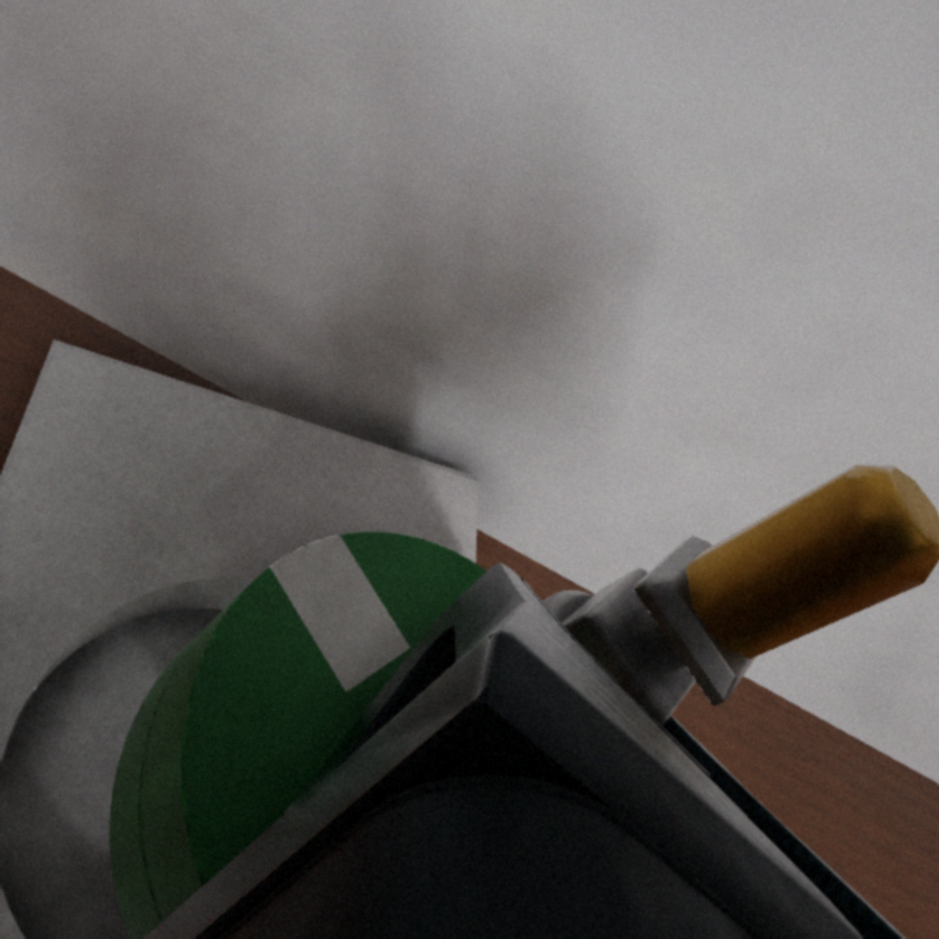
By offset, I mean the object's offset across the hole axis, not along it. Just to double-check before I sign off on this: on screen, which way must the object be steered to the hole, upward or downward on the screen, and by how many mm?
Upward, 9.4 mm
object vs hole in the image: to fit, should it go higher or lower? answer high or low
high
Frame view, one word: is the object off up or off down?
down
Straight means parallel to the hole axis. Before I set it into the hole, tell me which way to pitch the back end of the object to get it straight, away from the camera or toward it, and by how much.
Toward the camera by 7°
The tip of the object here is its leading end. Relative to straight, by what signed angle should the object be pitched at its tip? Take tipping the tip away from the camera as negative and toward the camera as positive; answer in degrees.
-7°
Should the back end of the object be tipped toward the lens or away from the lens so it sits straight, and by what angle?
Toward the lens, 7°
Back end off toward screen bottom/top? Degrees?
Toward screen top, 6°
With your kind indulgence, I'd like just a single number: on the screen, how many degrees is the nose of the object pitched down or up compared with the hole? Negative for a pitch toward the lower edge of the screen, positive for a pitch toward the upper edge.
-6°
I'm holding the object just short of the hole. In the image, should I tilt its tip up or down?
Up
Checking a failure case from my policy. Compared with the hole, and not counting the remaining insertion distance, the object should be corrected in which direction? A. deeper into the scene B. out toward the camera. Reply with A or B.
B
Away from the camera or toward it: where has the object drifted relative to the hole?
Away from it
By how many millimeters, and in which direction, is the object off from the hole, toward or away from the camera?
9.0 mm away from the camera
